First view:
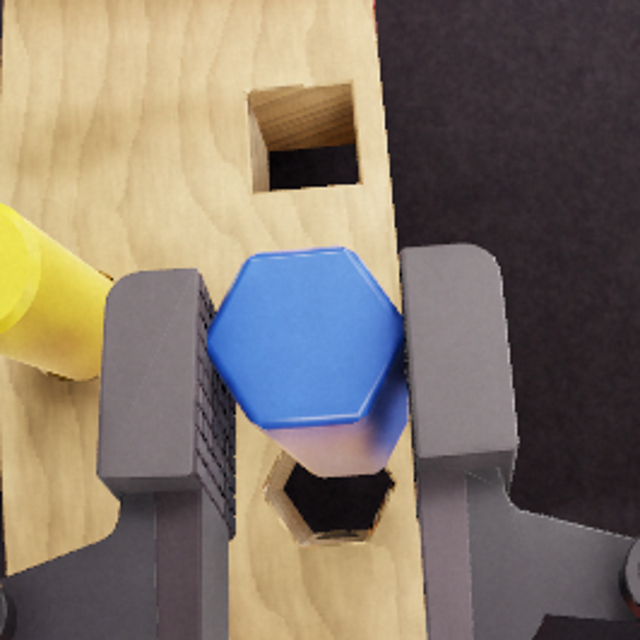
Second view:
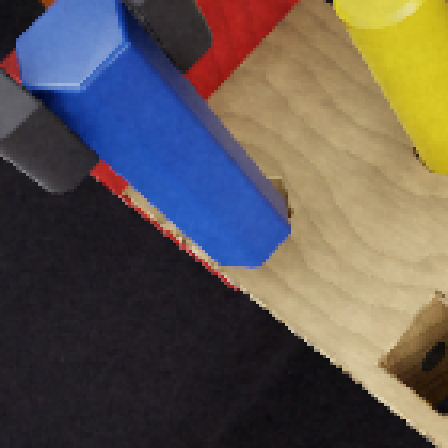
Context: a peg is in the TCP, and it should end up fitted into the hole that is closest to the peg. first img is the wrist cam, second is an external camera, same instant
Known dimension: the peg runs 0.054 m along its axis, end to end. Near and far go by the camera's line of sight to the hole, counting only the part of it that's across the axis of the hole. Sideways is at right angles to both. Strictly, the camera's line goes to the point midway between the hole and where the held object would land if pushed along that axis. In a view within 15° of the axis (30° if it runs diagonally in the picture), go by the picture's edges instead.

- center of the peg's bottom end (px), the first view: [344, 419]
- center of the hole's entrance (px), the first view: [329, 487]
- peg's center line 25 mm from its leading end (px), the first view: [330, 389]
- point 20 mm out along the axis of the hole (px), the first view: [321, 489]
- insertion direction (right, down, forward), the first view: [0.05, 0.32, 0.95]
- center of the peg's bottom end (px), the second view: [250, 230]
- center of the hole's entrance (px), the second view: [249, 213]
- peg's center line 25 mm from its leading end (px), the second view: [182, 158]
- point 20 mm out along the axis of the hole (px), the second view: [192, 158]
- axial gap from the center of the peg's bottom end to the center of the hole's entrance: 7.0 mm
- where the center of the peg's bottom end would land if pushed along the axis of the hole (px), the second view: [268, 247]
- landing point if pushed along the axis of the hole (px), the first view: [346, 421]
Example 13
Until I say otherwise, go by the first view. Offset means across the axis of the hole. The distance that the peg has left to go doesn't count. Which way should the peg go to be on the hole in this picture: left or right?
left
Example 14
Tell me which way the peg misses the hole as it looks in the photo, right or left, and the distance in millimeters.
Right, 2.3 millimeters
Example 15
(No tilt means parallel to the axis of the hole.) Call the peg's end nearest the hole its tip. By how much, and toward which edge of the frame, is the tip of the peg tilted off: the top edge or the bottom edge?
4° toward the bottom edge
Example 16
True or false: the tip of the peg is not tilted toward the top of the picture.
True
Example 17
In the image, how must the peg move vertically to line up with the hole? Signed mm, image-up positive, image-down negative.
-9.0 mm
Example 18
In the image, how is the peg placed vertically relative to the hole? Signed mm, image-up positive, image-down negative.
+9.0 mm
